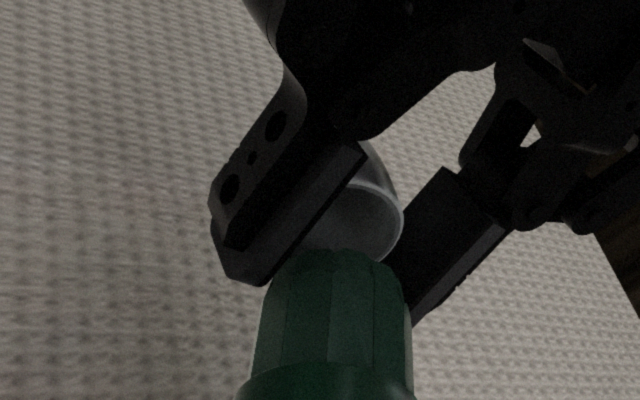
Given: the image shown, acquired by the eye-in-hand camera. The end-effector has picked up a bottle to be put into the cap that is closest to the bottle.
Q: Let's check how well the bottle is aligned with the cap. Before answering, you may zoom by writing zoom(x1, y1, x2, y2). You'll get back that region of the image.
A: zoom(90, 80, 410, 400)
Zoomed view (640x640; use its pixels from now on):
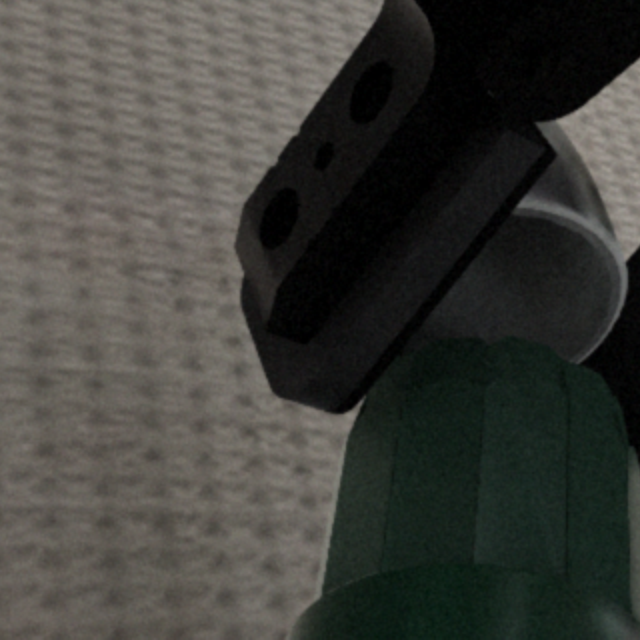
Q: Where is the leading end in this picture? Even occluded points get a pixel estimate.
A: [492, 424]
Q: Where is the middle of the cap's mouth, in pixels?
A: [468, 316]
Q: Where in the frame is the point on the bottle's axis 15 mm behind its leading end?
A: [484, 534]
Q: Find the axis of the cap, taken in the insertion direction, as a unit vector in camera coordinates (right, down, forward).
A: [-0.20, -0.73, 0.66]
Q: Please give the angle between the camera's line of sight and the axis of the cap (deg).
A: 52
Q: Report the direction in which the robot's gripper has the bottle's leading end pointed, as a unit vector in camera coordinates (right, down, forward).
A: [0.07, -0.67, 0.74]
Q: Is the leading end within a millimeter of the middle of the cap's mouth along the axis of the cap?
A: no
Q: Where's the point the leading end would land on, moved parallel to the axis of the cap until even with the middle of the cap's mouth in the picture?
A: [468, 334]
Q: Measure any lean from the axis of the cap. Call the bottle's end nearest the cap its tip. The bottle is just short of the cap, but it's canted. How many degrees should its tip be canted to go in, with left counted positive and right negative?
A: +14°
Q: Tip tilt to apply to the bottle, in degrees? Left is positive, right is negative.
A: +14°
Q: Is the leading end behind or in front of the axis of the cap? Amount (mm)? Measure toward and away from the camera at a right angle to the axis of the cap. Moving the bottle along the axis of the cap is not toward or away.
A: 3.3 mm behind
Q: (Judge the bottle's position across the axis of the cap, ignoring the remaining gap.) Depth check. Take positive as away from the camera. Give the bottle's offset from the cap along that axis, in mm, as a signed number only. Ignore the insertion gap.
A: +3.3
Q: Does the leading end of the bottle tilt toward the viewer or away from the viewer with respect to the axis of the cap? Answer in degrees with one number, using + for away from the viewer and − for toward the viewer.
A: 9
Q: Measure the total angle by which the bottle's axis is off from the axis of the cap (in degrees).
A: 16
